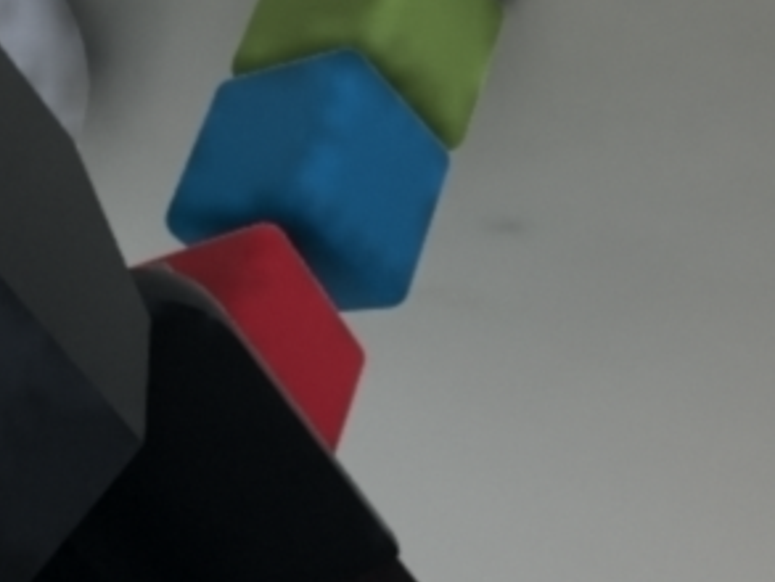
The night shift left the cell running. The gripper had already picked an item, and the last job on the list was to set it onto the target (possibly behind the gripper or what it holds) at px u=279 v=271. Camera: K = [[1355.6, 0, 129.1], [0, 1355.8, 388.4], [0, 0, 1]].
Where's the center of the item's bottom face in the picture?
(243, 308)

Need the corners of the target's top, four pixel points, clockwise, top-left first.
(156, 229), (293, 208), (403, 313), (266, 323)

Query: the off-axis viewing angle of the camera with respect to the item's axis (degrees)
47 degrees

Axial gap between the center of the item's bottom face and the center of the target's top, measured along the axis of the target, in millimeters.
9.4 mm

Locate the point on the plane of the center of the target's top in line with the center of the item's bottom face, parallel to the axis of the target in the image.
(266, 247)

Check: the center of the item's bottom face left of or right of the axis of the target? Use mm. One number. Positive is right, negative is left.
-2.7

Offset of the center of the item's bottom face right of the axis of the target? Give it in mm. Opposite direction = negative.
-2.7

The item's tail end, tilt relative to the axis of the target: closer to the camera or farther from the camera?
closer

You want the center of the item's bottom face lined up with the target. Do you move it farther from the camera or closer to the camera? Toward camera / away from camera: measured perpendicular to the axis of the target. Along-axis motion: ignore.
farther
